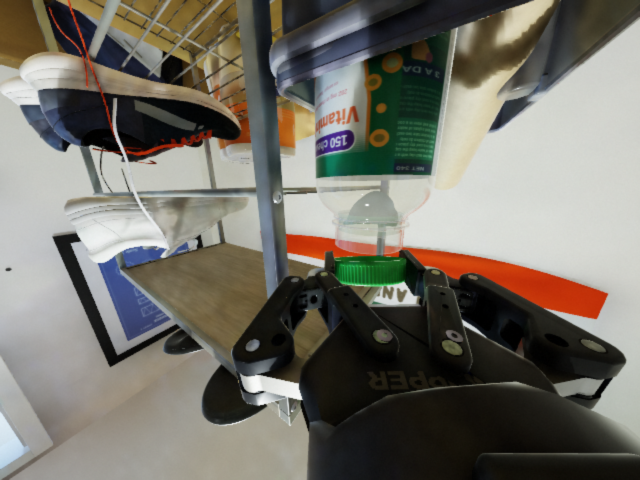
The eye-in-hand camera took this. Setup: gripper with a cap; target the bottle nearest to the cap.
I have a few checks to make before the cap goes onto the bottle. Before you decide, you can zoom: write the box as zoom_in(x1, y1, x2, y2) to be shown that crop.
zoom_in(330, 210, 440, 320)
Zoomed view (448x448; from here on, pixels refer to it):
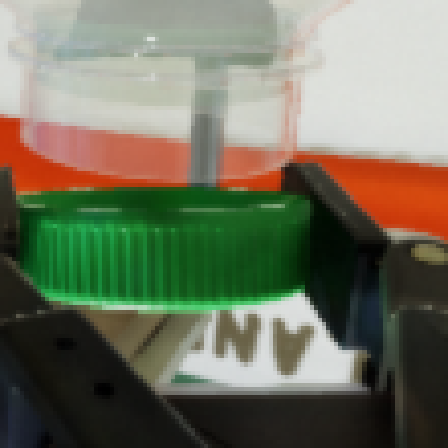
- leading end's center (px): [149, 197]
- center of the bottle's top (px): [152, 138]
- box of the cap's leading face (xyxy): [3, 187, 309, 211]
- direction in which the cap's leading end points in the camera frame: [-0.02, -1.00, 0.02]
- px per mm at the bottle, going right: 5.4
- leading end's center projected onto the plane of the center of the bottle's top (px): [153, 130]
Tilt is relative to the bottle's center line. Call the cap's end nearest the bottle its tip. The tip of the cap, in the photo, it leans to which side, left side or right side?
left
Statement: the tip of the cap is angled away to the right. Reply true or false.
false
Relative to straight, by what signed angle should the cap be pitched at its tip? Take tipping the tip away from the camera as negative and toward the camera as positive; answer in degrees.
+16°
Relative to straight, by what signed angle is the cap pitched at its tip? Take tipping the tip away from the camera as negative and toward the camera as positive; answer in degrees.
-16°
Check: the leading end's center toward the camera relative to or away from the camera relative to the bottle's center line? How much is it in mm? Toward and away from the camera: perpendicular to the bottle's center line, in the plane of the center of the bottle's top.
Unclear from this view: probably between 2.0 mm toward and 10.0 mm away. I'd look again from closer, or from another side.
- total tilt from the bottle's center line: 17°
